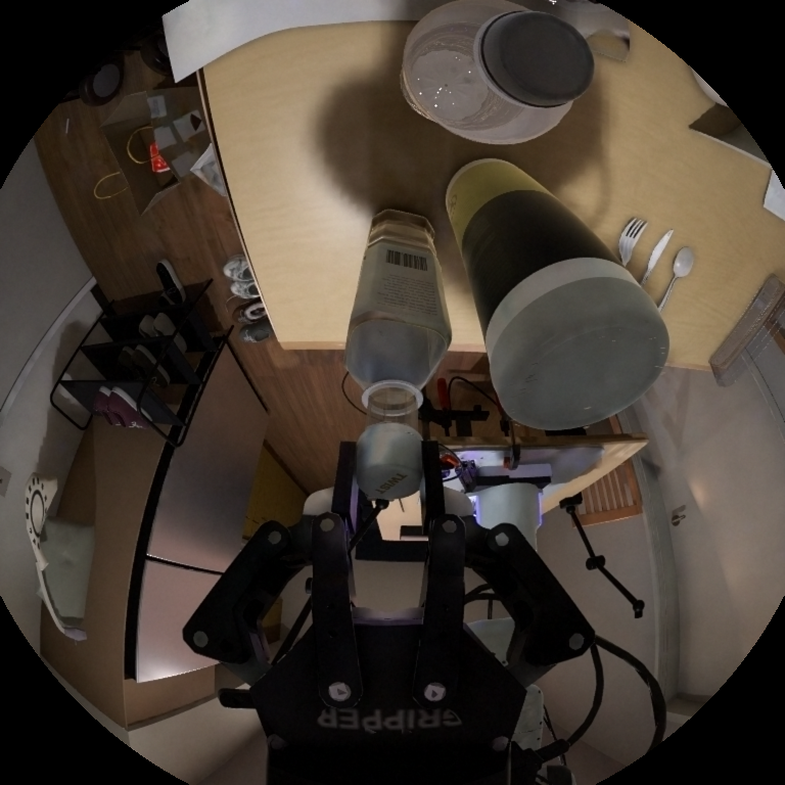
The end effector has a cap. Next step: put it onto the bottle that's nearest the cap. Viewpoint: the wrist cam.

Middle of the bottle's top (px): (391, 434)
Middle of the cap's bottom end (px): (390, 446)
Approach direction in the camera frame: [0.03, -0.81, 0.58]
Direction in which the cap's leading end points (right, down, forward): [0.01, -0.64, 0.77]
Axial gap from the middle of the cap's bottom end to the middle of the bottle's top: 6.3 mm
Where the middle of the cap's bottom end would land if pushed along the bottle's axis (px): (390, 434)
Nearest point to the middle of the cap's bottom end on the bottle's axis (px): (390, 446)
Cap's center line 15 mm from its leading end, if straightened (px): (389, 475)
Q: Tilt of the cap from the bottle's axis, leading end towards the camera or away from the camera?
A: Away
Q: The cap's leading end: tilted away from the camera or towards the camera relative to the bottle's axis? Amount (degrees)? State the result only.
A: 15 degrees away
